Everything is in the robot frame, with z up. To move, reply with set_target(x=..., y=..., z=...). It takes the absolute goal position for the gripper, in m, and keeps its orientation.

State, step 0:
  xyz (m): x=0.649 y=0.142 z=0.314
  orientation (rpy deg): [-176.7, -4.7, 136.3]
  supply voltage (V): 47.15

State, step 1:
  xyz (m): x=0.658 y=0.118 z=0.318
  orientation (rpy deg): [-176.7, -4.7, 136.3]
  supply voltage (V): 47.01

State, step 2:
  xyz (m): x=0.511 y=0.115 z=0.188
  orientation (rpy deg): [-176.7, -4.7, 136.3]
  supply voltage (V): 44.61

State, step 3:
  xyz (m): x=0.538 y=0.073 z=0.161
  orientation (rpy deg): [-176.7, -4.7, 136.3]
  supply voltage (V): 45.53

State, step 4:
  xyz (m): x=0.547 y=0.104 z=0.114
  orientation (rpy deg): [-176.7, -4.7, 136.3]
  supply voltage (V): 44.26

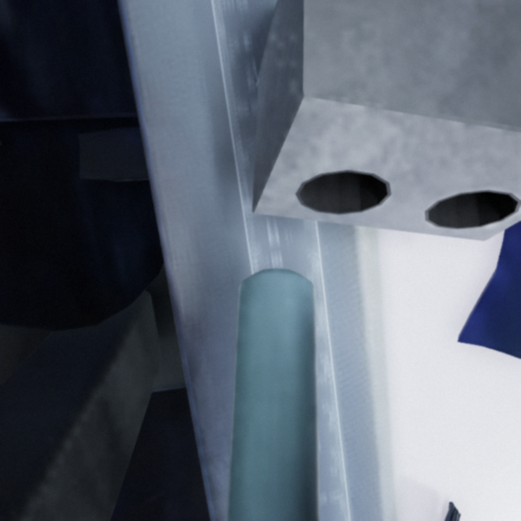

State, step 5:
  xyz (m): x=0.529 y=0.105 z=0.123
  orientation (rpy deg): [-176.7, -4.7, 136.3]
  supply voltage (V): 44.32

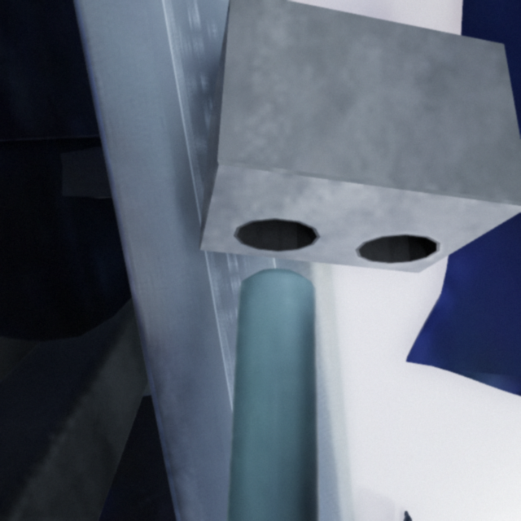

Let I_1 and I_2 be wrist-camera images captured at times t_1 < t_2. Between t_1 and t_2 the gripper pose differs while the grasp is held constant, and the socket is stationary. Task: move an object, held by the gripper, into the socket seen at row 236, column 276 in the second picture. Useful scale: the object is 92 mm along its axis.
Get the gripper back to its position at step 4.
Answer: set_target(x=0.547, y=0.104, z=0.114)
